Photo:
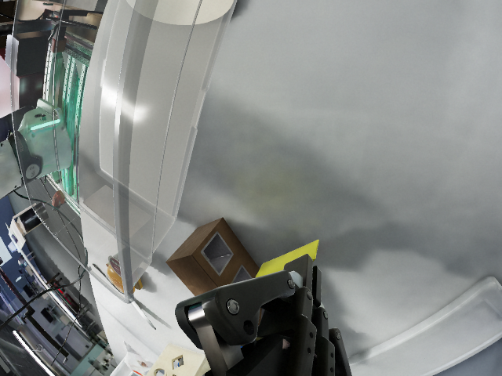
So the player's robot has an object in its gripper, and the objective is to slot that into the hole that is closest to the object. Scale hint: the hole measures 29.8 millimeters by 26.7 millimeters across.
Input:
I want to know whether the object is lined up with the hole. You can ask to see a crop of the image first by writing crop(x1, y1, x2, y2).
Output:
crop(150, 170, 340, 360)
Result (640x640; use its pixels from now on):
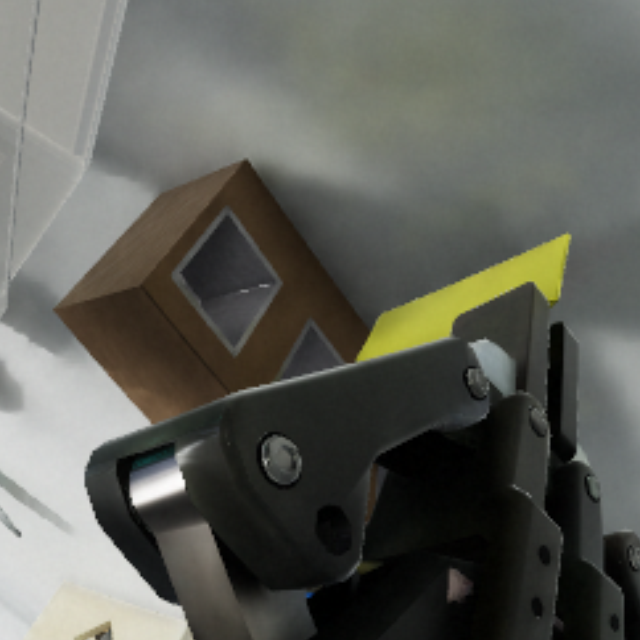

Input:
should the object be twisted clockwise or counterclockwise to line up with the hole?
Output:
counterclockwise

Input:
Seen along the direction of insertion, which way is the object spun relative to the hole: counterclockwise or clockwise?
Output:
It's spun clockwise.

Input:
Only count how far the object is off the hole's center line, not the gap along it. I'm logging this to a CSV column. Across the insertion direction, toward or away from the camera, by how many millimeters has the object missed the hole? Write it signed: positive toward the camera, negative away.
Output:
9.6

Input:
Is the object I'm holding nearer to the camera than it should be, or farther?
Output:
It's nearer than it should be.

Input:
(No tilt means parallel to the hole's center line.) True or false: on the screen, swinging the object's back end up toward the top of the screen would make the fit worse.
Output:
True

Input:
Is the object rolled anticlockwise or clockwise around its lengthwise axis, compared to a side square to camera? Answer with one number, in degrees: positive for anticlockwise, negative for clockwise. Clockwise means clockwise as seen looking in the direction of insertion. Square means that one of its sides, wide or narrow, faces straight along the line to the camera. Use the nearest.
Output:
31

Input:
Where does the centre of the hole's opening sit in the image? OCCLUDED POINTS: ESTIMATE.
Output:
(316, 387)

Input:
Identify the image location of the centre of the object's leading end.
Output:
(389, 377)

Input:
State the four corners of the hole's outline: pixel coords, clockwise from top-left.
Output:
(310, 325), (355, 382), (322, 451), (272, 393)

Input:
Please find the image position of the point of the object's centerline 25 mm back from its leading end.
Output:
(467, 351)

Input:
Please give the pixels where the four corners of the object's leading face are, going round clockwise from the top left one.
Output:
(380, 313), (428, 377), (399, 445), (345, 377)

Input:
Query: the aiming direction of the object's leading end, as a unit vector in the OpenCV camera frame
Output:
[-0.75, 0.47, 0.46]

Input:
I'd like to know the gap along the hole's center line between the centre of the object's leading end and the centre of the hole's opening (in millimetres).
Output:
33.4

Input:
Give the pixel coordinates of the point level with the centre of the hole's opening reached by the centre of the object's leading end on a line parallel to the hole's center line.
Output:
(296, 393)

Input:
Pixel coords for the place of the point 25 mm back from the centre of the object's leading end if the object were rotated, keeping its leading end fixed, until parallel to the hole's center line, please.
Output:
(470, 362)
